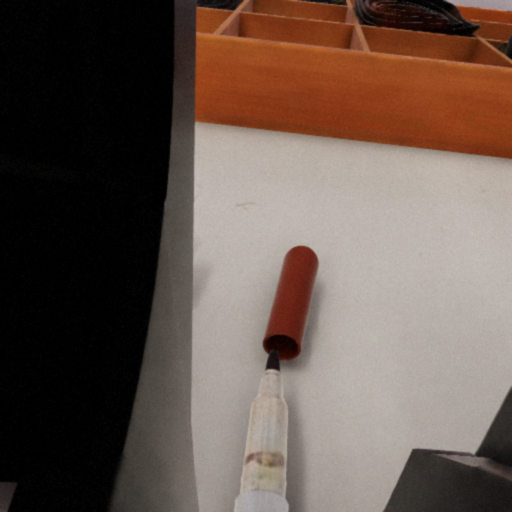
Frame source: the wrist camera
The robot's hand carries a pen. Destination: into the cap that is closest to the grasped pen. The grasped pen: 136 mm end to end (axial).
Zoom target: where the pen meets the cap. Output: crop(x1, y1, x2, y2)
crop(130, 230, 410, 510)
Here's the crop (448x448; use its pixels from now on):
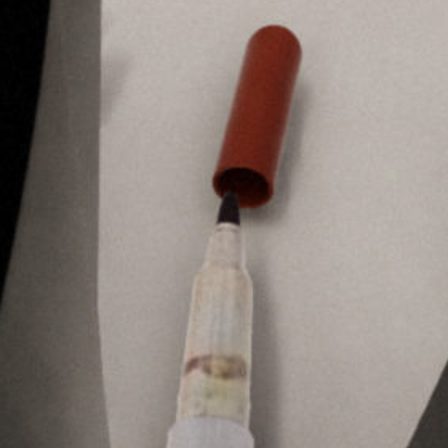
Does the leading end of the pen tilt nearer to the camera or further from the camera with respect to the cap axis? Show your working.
Leading end at [230, 193]
30 mm back along its center line: [215, 382]
If it were straight, that would be at [186, 370]
The difference has a component of 5.8 px further from the camera
At about 4.42 px/mm, that's 5.8 / 4.42 = 1.3 mm
Its back end leans asin(1.3 / 30) = 2° that way, so its leading end points nearer to the camera
Answer: nearer
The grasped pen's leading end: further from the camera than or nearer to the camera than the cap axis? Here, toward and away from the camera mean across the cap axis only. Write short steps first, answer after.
Leading end at [230, 193], cap at [242, 187]
Gap along the axis ≈ 12.4 mm
Pushed straight in, it lands at [244, 139]
Its miss has a component of 47.5 px nearer to the camera
Scale that way ≈ 4.19 px/mm
Offset = 47.5 / 4.19 = 11.3 mm
Answer: nearer
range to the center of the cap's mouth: 13.9 cm
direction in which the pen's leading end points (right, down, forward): [0.09, -0.63, 0.77]
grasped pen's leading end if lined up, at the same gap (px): [229, 242]
